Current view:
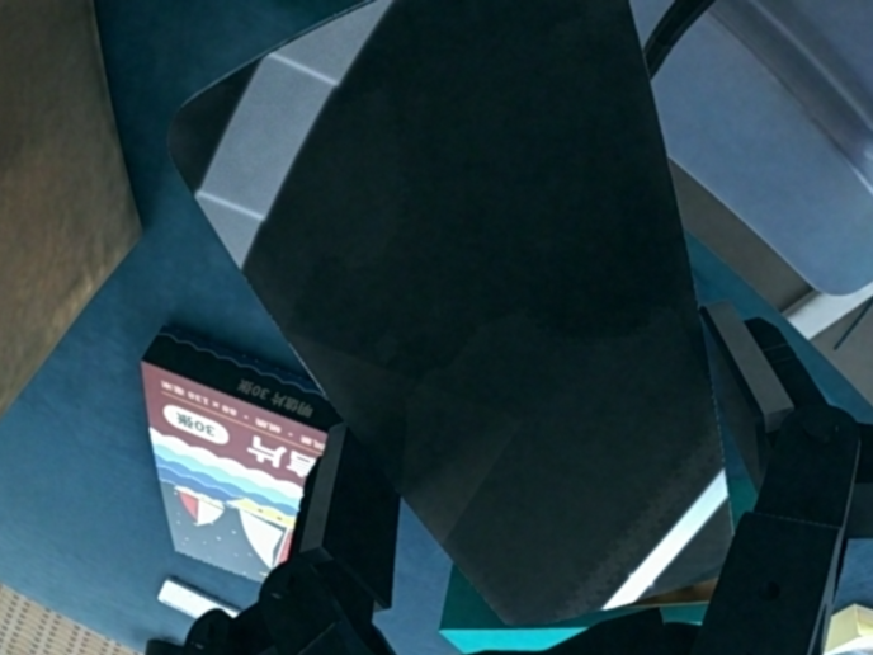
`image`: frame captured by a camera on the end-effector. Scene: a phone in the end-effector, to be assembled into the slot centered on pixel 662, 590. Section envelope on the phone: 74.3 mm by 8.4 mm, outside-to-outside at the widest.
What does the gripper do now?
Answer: Tilt the phone's rear end 2° to the near side, pivoting on its leading end. Twist it 13° clockwise, as seen from its rear end. Shift the phone 12.4 mm right. Then push it straight in.

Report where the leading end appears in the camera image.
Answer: (621, 594)

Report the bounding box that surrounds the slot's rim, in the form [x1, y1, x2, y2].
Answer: [549, 568, 781, 609]

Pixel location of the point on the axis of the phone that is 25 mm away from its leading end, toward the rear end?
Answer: (601, 551)

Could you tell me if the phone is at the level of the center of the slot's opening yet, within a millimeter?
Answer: no

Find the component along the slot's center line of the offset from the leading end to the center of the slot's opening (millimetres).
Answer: 8.5 mm

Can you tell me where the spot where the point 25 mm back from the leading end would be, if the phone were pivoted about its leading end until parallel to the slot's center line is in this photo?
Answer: (602, 554)

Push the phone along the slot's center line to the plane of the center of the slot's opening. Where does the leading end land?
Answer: (627, 606)
